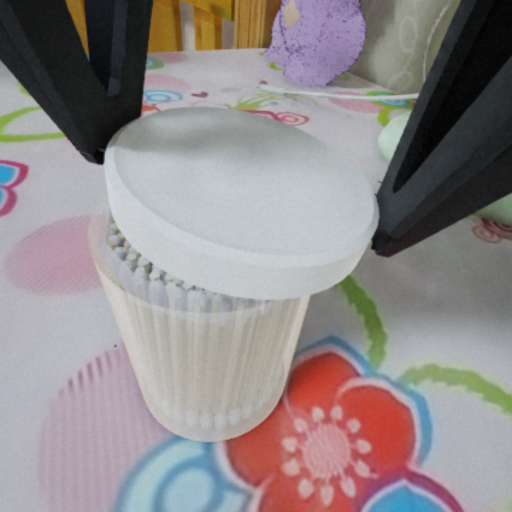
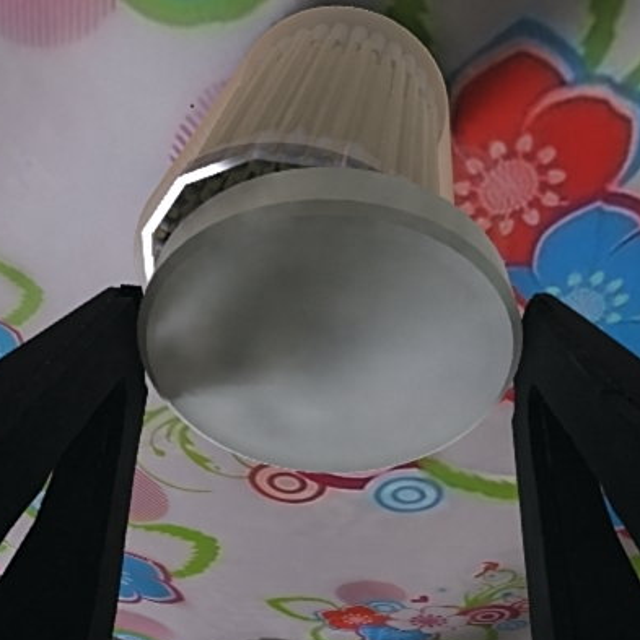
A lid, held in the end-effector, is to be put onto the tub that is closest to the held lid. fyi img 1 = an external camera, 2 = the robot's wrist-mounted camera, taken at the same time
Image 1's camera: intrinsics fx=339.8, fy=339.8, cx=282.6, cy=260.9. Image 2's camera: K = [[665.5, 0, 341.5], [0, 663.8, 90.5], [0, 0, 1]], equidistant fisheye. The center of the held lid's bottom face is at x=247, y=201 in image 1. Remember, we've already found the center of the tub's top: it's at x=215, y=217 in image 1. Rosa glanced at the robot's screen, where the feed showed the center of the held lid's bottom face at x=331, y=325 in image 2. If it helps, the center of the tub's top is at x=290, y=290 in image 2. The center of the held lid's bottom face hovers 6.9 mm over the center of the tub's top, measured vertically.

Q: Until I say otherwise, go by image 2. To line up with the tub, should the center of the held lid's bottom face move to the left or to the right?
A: left

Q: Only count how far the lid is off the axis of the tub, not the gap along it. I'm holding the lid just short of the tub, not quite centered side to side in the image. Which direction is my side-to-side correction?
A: Leftward.

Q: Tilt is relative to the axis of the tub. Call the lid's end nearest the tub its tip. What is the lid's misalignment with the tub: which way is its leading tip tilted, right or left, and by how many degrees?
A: Left, 6 degrees

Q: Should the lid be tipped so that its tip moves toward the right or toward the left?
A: Its tip should move toward the right.

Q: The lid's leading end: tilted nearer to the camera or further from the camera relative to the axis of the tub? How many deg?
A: 2° further

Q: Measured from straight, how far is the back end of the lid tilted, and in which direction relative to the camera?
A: 2°, toward the camera
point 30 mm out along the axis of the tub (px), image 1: x=214, y=81
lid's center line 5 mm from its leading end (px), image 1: x=251, y=182
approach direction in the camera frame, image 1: [-0.14, 0.72, 0.68]
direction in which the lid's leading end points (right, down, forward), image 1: [-0.25, 0.69, 0.68]
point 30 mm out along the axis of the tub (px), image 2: x=249, y=435
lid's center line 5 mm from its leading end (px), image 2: x=331, y=348
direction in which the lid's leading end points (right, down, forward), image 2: [0.00, -0.37, 0.93]
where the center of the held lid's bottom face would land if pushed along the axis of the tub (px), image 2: x=336, y=296
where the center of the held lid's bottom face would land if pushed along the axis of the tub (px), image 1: x=245, y=225
